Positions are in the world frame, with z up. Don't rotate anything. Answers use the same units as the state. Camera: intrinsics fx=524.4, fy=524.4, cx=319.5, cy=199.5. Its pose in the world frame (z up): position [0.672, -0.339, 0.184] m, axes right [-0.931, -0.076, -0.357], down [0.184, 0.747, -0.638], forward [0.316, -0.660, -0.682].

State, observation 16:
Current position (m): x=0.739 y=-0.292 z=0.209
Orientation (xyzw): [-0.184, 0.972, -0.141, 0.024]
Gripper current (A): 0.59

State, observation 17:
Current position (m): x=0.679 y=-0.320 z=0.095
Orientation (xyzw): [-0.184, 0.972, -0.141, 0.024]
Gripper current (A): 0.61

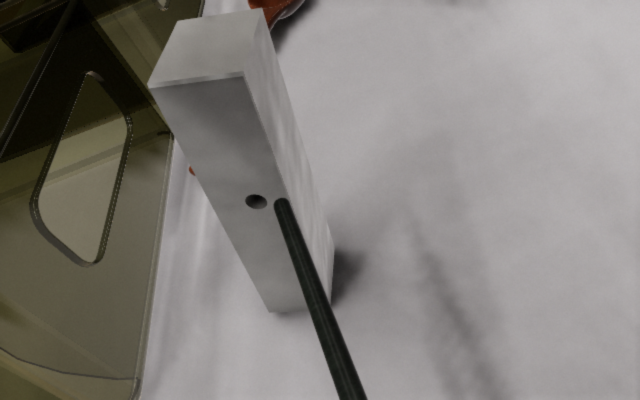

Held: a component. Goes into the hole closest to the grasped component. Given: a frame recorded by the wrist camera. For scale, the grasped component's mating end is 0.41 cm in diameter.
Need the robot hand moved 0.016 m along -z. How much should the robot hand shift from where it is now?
x=0.000 y=0.000 z=-0.016
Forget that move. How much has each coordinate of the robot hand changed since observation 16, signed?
x=-0.060 y=-0.028 z=-0.114
